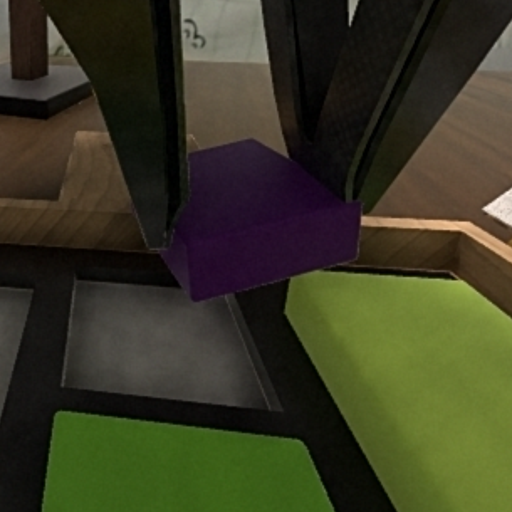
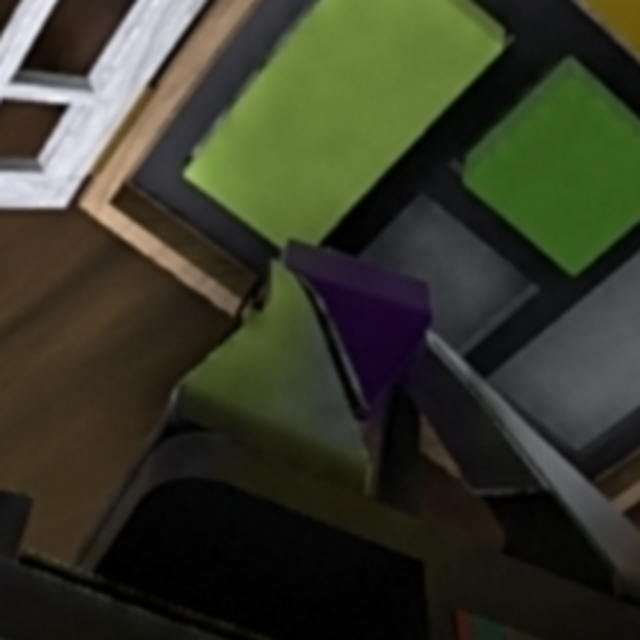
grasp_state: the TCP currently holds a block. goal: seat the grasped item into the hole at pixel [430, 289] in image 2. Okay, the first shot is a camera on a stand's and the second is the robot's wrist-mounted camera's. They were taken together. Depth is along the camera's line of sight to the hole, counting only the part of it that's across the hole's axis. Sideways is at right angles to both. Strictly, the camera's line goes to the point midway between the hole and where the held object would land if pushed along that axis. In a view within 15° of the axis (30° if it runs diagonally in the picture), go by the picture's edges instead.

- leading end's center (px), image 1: [228, 234]
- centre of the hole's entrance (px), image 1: [156, 322]
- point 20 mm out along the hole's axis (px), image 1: [164, 216]
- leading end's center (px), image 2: [333, 316]
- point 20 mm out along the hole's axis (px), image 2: [419, 350]
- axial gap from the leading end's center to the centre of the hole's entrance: 12 mm
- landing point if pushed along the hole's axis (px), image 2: [344, 283]
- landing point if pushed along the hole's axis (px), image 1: [221, 288]
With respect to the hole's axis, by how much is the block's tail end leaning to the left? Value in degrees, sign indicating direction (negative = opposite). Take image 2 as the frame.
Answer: -11
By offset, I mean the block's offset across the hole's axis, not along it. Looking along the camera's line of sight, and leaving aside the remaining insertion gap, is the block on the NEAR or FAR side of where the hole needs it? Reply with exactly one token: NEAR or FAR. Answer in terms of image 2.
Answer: FAR
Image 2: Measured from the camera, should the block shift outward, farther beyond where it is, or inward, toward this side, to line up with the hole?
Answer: Inward
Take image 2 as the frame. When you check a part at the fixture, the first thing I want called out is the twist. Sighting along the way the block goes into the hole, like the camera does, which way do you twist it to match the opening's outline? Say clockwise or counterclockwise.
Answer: clockwise
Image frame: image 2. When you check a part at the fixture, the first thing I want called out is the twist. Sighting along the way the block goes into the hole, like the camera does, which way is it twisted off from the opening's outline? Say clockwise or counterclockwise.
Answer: counterclockwise
